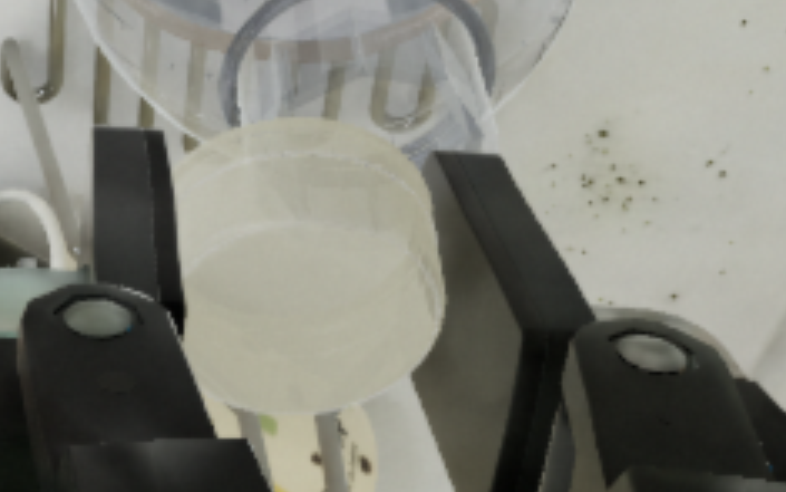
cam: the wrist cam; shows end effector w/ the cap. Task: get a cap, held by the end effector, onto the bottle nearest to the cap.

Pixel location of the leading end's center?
(288, 227)
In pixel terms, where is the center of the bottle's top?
(369, 152)
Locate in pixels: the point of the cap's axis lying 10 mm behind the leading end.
(297, 299)
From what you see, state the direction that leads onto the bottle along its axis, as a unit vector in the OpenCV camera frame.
[0.01, -0.67, 0.74]
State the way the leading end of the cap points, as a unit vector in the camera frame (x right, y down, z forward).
[0.01, -0.67, 0.74]
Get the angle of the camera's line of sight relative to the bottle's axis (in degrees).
41°
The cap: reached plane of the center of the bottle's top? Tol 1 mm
no
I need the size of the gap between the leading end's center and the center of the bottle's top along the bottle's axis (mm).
6.9 mm
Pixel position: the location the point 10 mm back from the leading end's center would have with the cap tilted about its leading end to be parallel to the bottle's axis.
(298, 299)
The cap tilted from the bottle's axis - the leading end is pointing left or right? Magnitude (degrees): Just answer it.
0°
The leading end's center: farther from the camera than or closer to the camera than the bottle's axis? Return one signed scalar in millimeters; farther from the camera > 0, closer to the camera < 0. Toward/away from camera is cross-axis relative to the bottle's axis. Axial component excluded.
1.8
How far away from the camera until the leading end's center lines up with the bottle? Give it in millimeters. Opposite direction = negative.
-1.8
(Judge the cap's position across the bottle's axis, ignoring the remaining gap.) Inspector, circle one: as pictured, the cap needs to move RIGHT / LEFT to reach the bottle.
Right
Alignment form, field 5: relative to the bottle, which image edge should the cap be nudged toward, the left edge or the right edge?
Right edge
